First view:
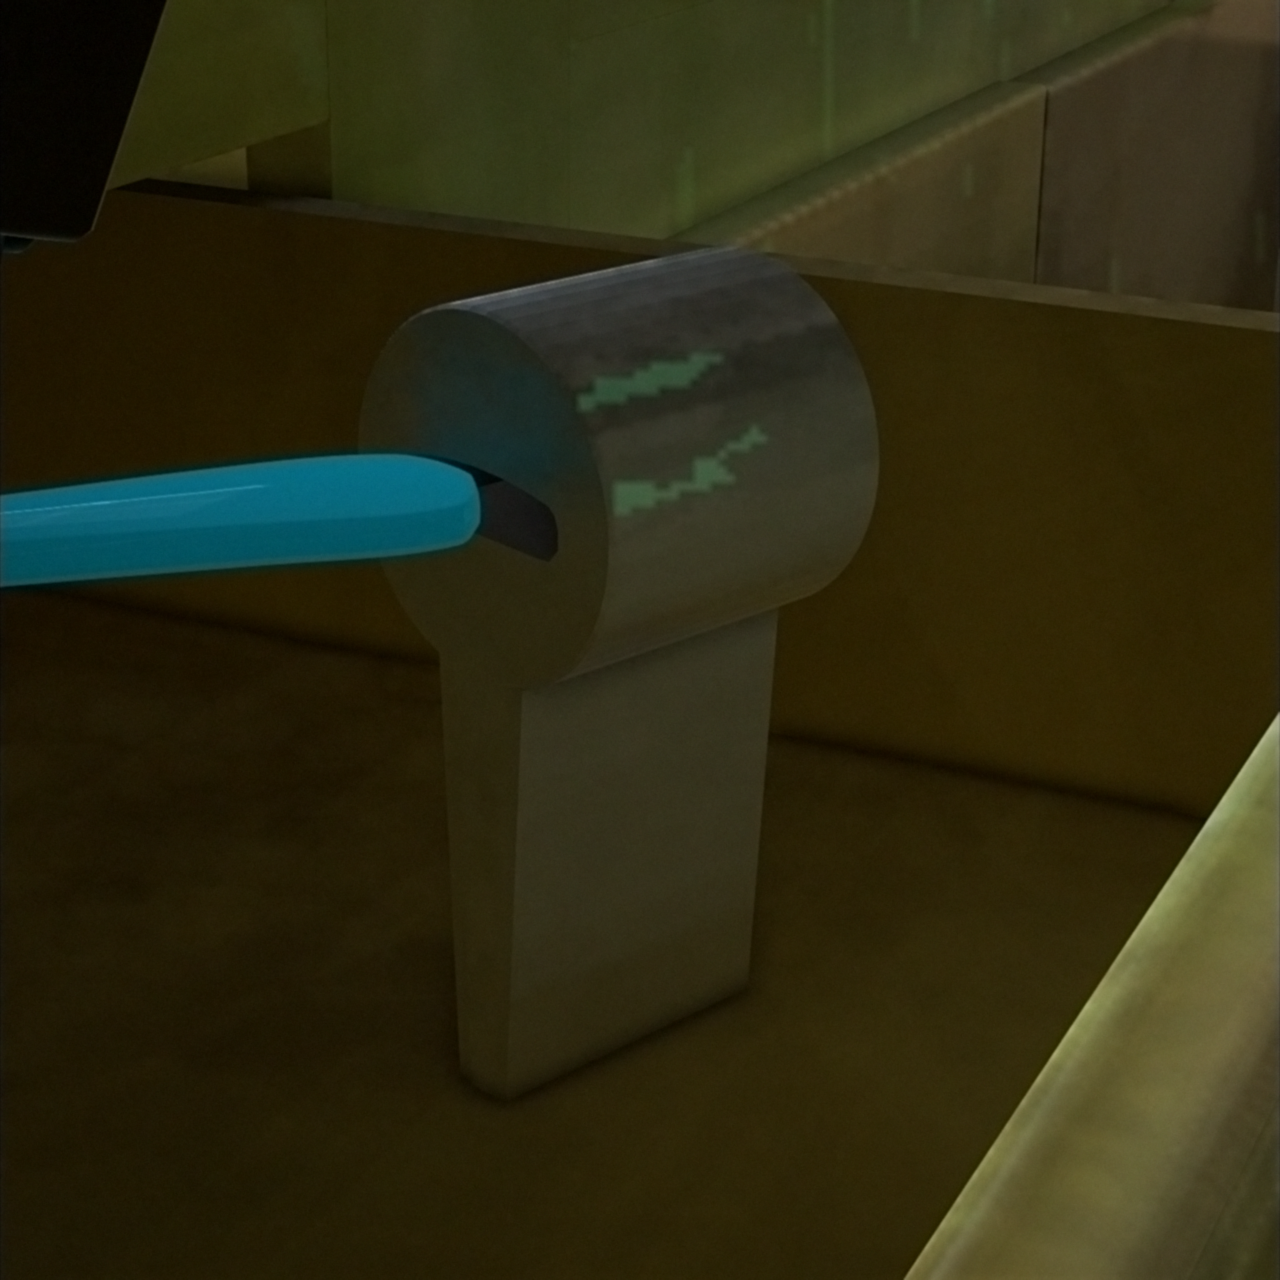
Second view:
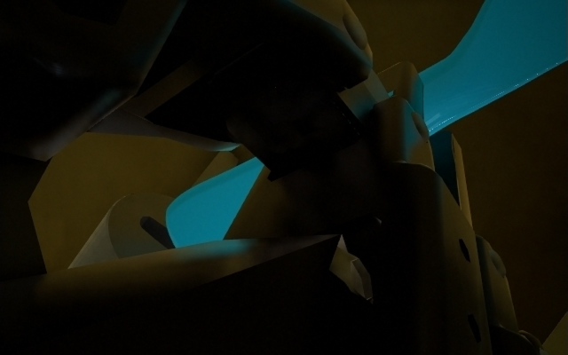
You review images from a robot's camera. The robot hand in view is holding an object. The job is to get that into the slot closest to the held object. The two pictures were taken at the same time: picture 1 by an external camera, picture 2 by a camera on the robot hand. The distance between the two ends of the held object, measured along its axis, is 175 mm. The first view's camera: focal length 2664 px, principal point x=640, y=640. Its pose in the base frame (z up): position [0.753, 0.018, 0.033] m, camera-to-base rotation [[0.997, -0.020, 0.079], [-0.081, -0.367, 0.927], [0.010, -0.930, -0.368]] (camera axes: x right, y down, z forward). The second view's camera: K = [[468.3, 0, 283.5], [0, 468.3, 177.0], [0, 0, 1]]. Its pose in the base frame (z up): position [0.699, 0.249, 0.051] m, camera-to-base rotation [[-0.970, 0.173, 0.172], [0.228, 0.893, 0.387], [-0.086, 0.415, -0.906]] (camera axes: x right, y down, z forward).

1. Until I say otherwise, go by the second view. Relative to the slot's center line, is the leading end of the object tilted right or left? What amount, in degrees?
18° left
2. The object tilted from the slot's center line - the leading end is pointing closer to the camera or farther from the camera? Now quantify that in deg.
0°
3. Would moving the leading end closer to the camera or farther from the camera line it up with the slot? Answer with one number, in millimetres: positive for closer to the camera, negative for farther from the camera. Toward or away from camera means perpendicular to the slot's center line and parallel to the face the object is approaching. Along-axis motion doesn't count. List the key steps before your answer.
The second view: leading end at x=179, y=245, slot at x=179, y=246
The first view: leading end at x=469, y=491, slot at x=477, y=501
Let g be the gap along the axis, d the offset away from the second view's camera, and s the offset to the right in the second view
s ≈ -0.4 mm
In the second view it looks 0.3 mm out along the axis: 0.8 g + 0.59 d = 0.3
In the first view it looks -1.4 mm across the axis (down is positive): 0.86 d - 0.51 s = -1.4
Solving: g = 1.8 mm, d = -1.9 mm
=> -1.9
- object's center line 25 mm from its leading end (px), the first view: x=264, y=510
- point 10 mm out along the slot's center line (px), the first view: x=411, y=519
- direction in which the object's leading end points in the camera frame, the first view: [0.90, -0.11, 0.42]
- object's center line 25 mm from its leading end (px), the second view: x=244, y=208
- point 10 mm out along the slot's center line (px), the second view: x=197, y=225
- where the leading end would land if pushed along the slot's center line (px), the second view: x=176, y=248
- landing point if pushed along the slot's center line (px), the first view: x=480, y=488
